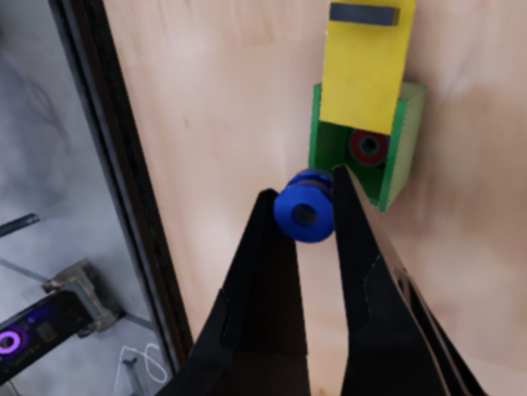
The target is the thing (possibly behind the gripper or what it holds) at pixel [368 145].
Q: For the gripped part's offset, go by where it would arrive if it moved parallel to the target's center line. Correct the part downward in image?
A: No
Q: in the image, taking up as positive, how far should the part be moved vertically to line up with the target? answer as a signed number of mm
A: +5.4 mm
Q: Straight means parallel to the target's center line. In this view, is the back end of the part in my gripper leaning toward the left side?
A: No
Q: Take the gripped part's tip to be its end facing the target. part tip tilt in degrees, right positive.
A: -11
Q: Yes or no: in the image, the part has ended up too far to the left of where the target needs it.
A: Yes
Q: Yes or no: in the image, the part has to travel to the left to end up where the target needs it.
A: No
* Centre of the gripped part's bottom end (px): (316, 195)
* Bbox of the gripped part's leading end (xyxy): [288, 167, 346, 221]
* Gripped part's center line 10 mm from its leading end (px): (308, 209)
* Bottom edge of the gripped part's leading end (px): (316, 221)
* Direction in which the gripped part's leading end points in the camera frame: [0.27, -0.45, 0.85]
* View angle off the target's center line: 25°
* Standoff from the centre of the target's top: 42.9 mm
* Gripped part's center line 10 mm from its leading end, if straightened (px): (302, 208)
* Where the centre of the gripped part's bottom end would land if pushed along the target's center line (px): (361, 156)
